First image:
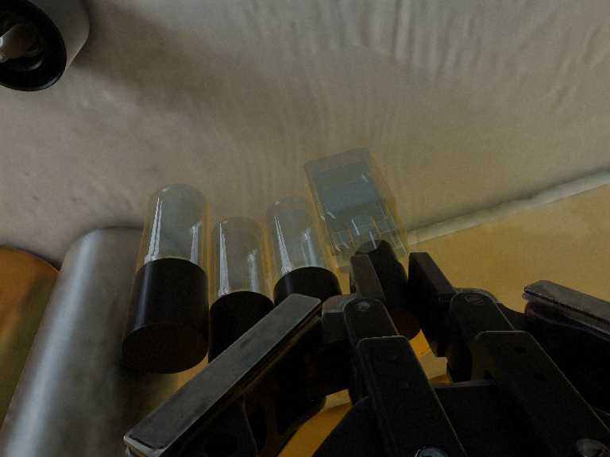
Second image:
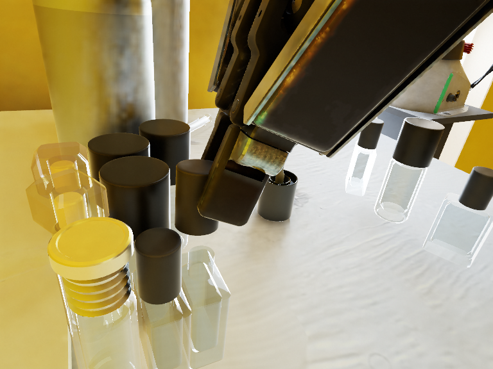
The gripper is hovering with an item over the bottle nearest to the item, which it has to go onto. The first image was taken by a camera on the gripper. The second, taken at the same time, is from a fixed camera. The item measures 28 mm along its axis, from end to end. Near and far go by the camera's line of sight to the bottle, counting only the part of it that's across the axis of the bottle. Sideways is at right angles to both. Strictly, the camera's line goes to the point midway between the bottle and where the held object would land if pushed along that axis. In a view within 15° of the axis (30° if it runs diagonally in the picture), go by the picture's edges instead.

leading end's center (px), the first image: (381, 276)
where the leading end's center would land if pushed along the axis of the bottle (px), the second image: (195, 256)
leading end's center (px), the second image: (196, 224)
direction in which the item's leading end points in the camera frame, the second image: [-0.10, 0.92, 0.38]
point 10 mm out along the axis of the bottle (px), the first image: (373, 257)
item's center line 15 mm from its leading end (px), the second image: (198, 193)
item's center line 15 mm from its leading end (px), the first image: (388, 303)
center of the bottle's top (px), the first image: (367, 241)
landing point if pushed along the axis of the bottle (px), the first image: (369, 246)
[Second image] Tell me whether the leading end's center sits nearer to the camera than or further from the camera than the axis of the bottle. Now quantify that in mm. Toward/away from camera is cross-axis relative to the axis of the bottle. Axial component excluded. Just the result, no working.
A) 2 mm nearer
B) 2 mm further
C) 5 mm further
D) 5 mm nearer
A
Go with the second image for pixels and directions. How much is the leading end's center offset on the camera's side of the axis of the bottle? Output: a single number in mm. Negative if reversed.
2
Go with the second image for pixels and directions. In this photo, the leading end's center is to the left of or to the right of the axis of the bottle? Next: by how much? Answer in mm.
3 mm left
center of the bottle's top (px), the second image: (201, 254)
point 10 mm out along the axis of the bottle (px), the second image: (202, 237)
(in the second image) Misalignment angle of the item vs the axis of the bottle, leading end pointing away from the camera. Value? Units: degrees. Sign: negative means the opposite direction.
-7
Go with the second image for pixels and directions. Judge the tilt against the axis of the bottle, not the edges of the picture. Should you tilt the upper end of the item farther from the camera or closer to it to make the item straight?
closer
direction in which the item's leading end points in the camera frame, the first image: [-0.04, -0.61, 0.79]
